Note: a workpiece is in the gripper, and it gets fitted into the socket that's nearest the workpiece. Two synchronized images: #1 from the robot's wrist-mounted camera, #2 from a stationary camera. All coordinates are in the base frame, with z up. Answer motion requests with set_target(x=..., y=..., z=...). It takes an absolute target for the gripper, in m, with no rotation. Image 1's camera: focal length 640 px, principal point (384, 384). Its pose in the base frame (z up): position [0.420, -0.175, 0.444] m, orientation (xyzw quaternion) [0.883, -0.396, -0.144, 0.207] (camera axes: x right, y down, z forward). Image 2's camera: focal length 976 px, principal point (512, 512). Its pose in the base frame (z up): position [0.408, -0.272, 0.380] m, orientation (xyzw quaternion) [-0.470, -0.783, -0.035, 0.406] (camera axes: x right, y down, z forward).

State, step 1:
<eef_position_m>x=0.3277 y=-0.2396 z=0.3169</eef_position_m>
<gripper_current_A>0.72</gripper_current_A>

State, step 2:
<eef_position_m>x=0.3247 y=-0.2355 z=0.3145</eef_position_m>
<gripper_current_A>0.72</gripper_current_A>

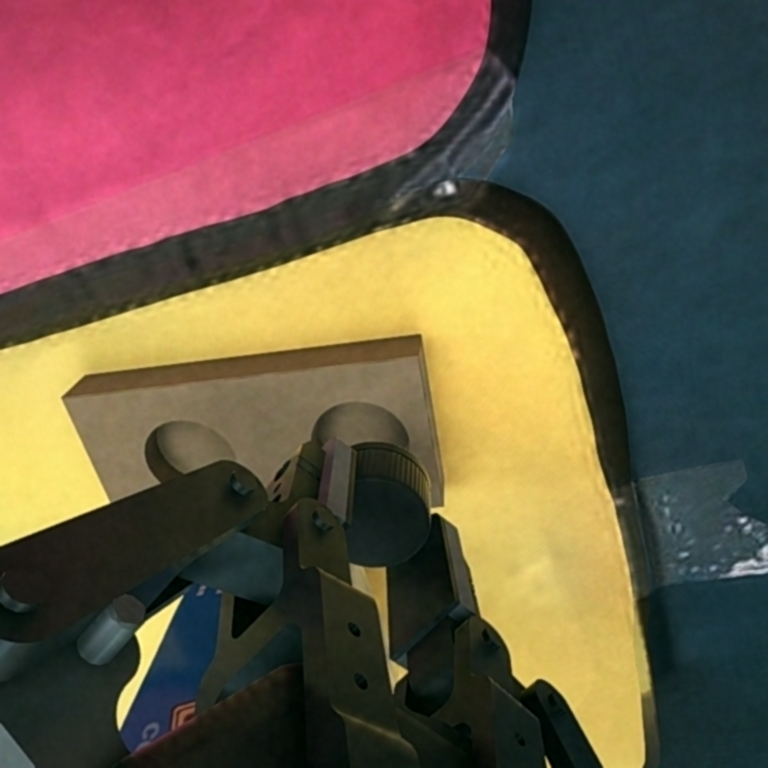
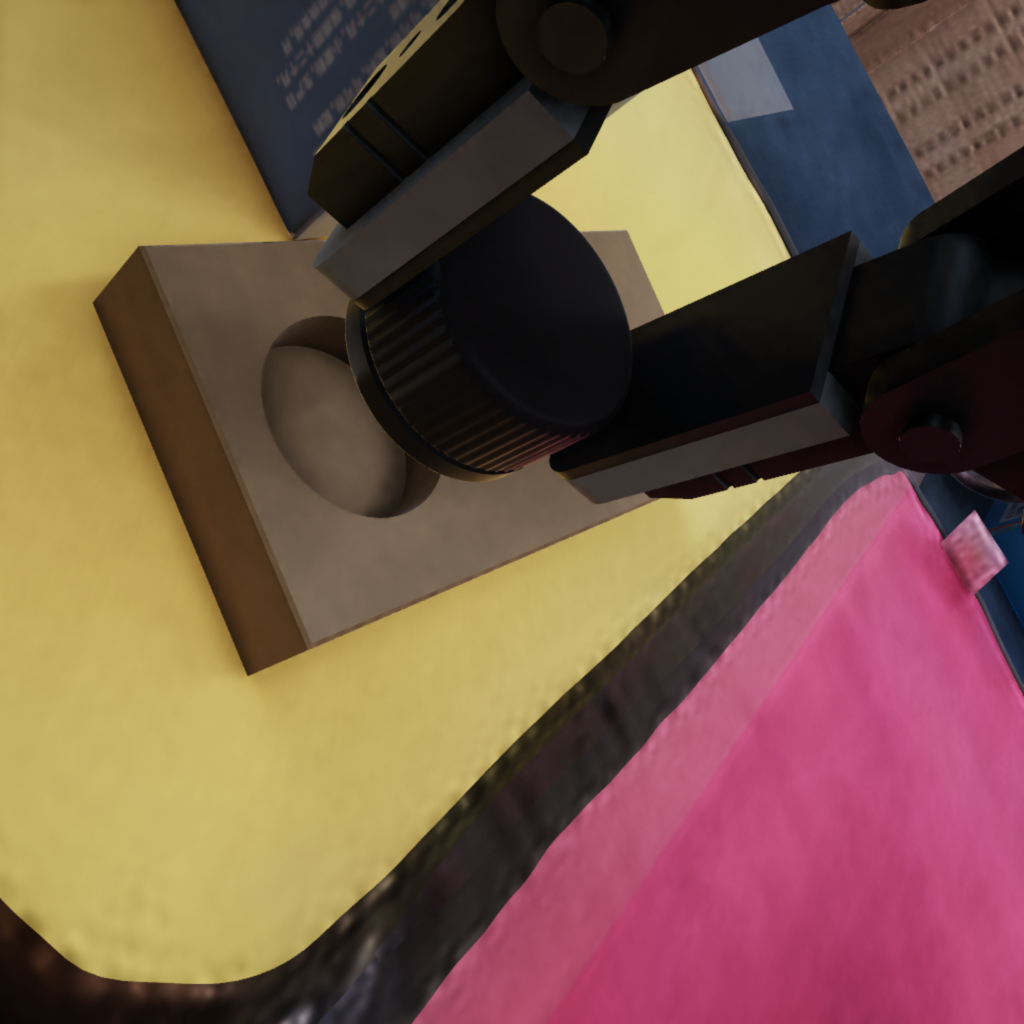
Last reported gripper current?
0.72 A
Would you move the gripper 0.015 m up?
set_target(x=0.3247, y=-0.2355, z=0.3295)
